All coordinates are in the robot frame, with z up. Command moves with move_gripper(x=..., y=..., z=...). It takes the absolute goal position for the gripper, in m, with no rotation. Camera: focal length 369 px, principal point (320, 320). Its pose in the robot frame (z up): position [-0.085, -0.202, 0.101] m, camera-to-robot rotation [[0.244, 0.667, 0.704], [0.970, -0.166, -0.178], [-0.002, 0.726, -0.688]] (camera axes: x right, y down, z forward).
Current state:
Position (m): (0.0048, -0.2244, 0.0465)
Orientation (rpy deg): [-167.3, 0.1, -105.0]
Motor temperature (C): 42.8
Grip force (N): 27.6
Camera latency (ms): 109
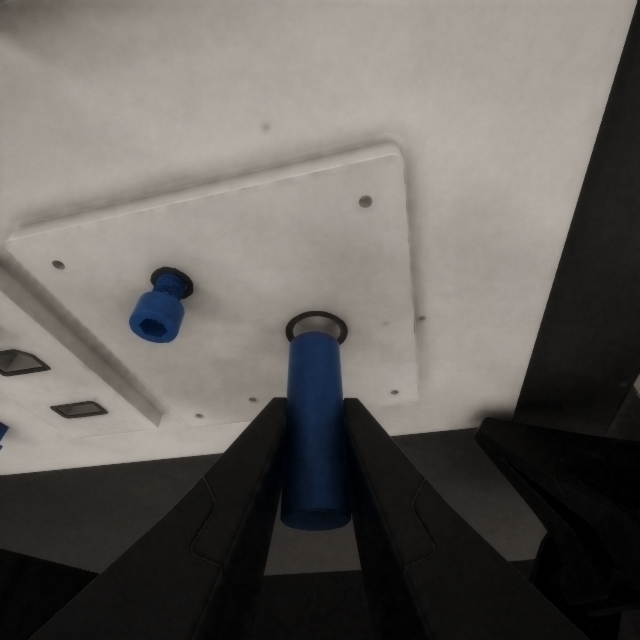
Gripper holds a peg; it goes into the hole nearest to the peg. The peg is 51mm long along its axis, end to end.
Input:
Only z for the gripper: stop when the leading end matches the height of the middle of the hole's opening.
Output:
move_gripper(x=0.0048, y=-0.2244, z=0.0356)
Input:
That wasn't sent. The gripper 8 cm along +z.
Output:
move_gripper(x=0.0048, y=-0.2244, z=0.1265)
